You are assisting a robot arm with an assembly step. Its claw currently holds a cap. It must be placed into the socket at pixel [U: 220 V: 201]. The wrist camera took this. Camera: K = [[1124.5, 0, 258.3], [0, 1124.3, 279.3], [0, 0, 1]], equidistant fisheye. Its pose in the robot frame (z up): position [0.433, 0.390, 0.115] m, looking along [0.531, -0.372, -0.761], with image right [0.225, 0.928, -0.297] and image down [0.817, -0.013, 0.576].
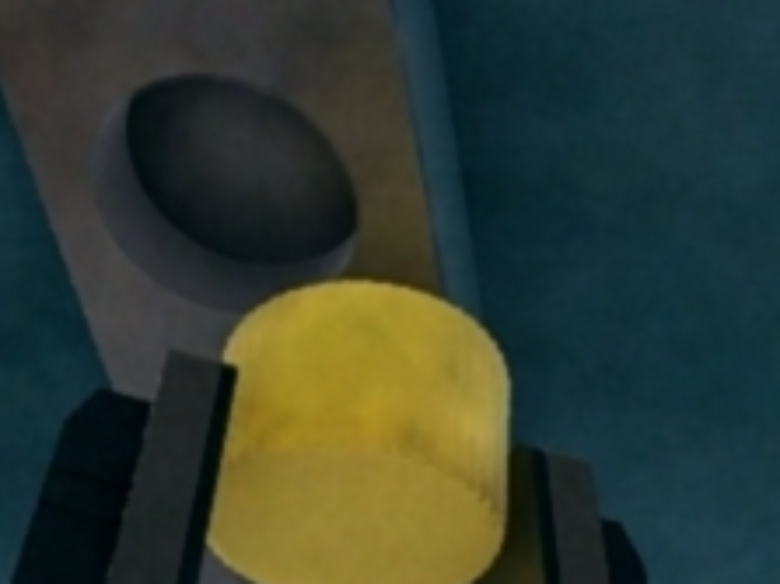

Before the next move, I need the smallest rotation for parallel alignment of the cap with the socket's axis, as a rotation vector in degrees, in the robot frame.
[7, -10, 0]
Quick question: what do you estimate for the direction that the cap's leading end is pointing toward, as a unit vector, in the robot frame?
[-0.17, -0.11, -0.98]
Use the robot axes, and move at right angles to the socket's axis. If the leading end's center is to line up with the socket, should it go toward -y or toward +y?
-y
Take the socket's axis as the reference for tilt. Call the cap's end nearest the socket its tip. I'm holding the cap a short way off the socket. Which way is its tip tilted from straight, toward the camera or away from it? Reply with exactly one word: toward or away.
toward
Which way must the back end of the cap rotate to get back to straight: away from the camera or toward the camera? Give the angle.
Toward the camera, 5°
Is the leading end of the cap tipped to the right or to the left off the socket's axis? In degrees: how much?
left, 11°
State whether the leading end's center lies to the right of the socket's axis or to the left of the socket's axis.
right
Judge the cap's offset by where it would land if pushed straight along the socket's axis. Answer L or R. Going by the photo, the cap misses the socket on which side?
R
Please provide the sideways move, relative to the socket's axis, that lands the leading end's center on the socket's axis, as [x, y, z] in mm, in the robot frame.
[-15.3, -16.8, 0.0]
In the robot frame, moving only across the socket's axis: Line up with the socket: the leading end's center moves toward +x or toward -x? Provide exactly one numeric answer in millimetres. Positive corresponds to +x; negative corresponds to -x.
-15.3
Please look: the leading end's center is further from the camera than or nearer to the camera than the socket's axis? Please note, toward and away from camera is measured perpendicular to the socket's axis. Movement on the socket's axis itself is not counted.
further
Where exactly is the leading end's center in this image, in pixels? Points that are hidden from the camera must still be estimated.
x=365, y=380
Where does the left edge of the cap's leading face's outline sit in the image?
x=228, y=338
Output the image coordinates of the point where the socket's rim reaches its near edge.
x=264, y=88
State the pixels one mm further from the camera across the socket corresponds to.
7.2
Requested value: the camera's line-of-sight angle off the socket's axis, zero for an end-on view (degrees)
38°
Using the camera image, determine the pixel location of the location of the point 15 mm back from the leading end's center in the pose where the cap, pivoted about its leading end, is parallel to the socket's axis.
x=329, y=481
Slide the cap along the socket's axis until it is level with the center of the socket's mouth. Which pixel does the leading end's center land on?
x=389, y=311
